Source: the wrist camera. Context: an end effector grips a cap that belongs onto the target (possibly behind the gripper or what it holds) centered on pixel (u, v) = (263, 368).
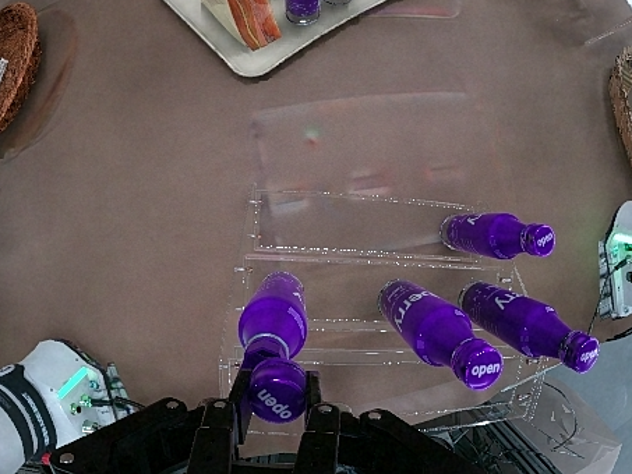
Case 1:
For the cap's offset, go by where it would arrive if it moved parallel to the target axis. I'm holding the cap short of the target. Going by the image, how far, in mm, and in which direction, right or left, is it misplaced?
9.4 mm, right
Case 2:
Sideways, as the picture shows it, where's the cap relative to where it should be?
Too far right
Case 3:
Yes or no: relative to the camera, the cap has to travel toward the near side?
Yes
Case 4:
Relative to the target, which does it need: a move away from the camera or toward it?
toward
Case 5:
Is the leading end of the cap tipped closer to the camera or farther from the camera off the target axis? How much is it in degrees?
8° closer
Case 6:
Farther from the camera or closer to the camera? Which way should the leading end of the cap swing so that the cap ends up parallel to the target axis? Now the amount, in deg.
8° farther
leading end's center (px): (279, 381)
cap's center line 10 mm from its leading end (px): (277, 393)
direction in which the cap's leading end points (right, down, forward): [-0.03, -0.29, 0.96]
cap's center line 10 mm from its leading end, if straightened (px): (278, 391)
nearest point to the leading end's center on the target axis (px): (261, 374)
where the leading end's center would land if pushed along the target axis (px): (280, 375)
